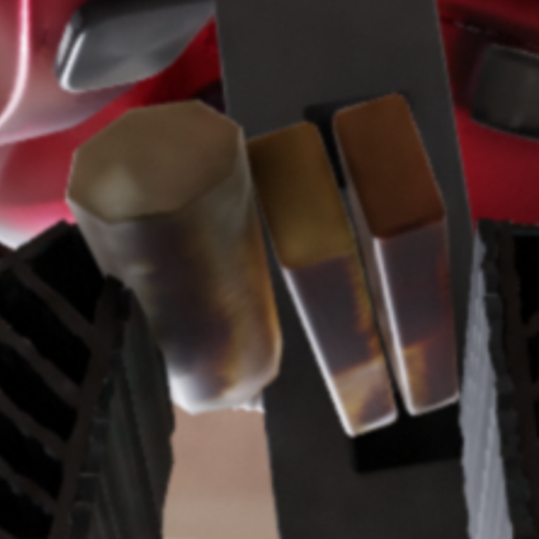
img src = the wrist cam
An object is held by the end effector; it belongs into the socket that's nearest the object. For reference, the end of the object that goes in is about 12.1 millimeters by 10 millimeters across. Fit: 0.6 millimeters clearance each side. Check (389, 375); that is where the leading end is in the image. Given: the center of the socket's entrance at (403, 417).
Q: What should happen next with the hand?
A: Twist the object 10 degrees clockwise, as seen from its back end. Then slide it straight in.
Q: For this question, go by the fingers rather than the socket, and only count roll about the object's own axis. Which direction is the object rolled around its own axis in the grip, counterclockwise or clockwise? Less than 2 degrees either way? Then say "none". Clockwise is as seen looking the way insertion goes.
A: counterclockwise
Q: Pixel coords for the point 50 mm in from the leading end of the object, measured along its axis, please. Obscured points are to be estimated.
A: (349, 193)
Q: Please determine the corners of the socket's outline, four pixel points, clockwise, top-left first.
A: (338, 378), (454, 360), (469, 456), (351, 474)
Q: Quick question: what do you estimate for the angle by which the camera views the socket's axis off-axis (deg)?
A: 15 degrees
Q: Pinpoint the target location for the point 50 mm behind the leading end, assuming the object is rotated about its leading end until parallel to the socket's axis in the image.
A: (337, 185)
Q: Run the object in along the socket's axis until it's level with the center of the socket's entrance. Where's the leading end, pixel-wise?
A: (401, 418)
